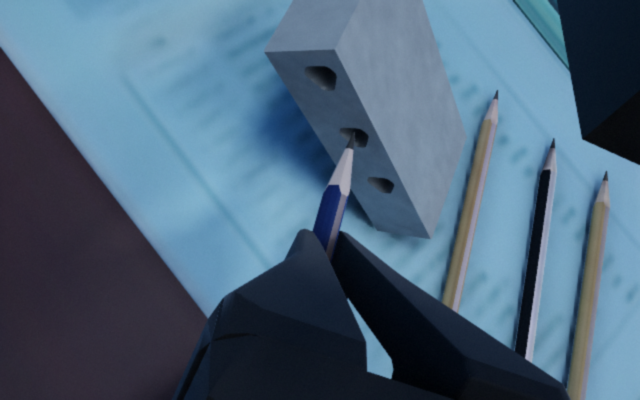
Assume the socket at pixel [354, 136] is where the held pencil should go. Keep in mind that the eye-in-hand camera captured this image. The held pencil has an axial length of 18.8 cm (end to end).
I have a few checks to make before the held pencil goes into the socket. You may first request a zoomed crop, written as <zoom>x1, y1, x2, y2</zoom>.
<zoom>280, 50, 470, 240</zoom>
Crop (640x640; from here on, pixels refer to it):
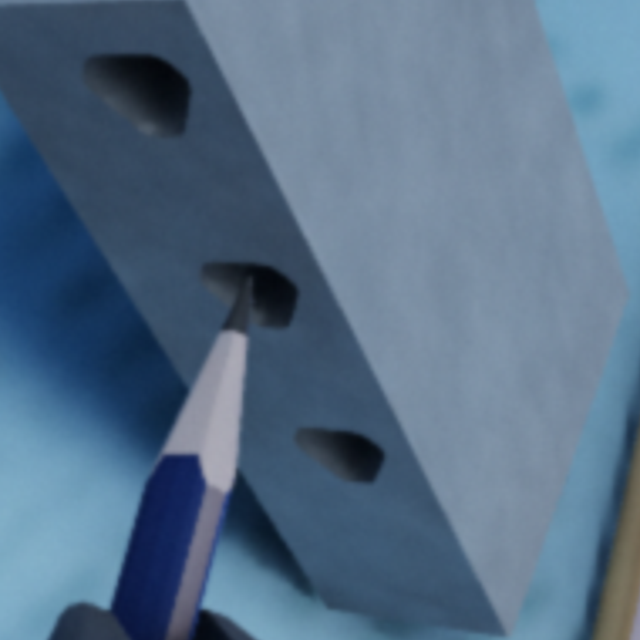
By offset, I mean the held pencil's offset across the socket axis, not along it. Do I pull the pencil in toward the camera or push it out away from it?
Push it out away from the camera, 8.9 mm.
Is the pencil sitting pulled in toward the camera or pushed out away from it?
Pulled in toward the camera, 8.9 mm.
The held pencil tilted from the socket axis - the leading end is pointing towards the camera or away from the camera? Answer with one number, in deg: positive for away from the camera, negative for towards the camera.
-0.7
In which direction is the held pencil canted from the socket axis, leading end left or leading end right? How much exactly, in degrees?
8.0° left
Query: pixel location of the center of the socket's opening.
[252, 292]
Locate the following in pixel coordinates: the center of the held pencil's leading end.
[249, 277]
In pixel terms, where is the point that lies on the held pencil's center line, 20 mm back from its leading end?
[192, 488]
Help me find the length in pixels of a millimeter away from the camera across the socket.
6.0
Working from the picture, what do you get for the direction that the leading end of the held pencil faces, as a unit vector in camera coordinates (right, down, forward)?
[0.25, -0.88, 0.40]
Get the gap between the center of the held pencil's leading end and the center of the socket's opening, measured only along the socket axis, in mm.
4.3
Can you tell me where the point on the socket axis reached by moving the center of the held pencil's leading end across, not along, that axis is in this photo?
[235, 330]
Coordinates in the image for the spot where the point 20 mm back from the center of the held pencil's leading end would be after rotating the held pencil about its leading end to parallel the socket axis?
[160, 475]
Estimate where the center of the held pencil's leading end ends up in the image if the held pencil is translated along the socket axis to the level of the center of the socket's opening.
[267, 237]
